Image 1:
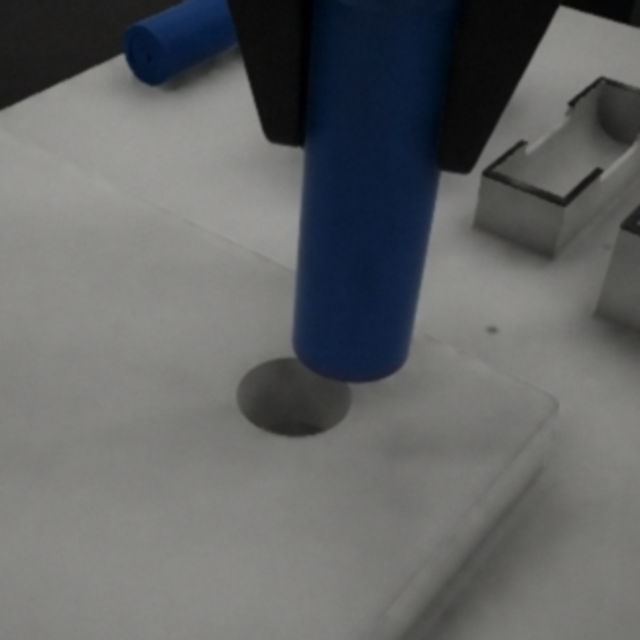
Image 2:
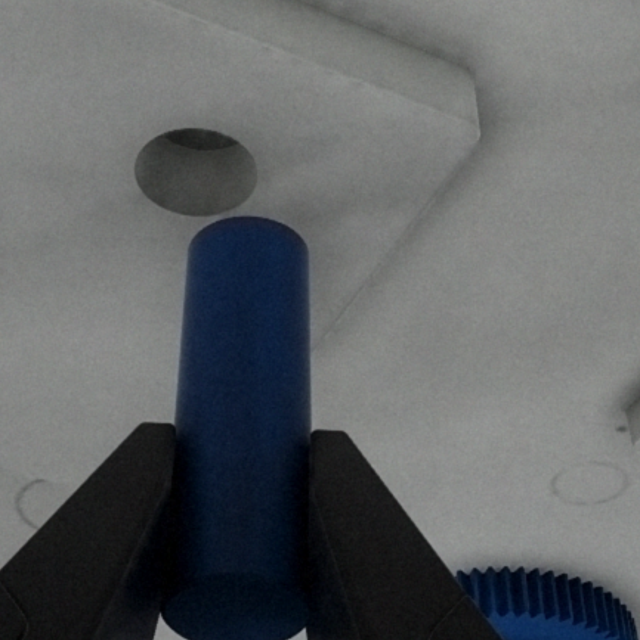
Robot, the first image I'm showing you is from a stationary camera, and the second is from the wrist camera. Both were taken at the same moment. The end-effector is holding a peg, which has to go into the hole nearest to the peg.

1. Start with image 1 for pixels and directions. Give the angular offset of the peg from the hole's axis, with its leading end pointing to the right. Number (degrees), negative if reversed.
-0.6
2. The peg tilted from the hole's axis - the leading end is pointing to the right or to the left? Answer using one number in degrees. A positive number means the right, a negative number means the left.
-0.6
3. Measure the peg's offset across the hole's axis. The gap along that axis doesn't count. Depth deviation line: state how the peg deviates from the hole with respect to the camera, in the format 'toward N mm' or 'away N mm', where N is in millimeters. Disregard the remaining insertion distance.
toward 3 mm
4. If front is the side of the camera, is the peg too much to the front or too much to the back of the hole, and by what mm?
Too much to the front, 3 mm.
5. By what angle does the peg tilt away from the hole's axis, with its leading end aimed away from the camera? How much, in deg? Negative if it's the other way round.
+1.0
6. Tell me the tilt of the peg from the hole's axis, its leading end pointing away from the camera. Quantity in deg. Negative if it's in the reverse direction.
+1.0
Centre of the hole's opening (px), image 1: [294, 394]
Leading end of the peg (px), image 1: [350, 345]
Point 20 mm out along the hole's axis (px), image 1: [299, 285]
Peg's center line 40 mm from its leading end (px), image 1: [380, 67]
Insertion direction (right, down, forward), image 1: [-0.03, 0.73, 0.68]
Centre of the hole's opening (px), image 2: [196, 174]
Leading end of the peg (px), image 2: [248, 254]
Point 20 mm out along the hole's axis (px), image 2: [184, 284]
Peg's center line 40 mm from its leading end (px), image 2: [235, 530]
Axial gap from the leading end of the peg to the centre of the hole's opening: 13 mm
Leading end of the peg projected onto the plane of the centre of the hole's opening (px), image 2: [253, 185]
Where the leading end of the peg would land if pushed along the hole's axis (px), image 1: [344, 413]
